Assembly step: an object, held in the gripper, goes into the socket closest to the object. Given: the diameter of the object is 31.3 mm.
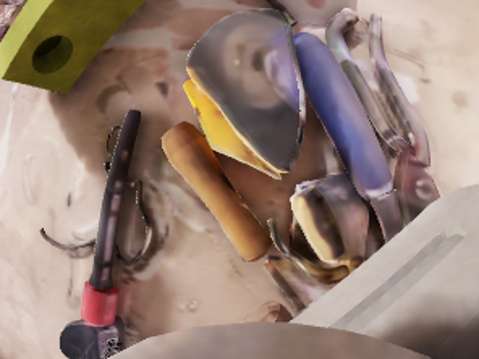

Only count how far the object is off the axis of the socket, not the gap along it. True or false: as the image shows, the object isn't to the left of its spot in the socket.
True
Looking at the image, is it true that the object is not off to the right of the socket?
No
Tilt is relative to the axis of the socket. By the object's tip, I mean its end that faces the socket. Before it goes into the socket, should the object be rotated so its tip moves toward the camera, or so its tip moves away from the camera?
It should be rotated so its tip moves away from the camera.
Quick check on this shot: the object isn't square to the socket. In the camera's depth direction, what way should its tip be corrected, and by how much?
Away from the camera, 16°
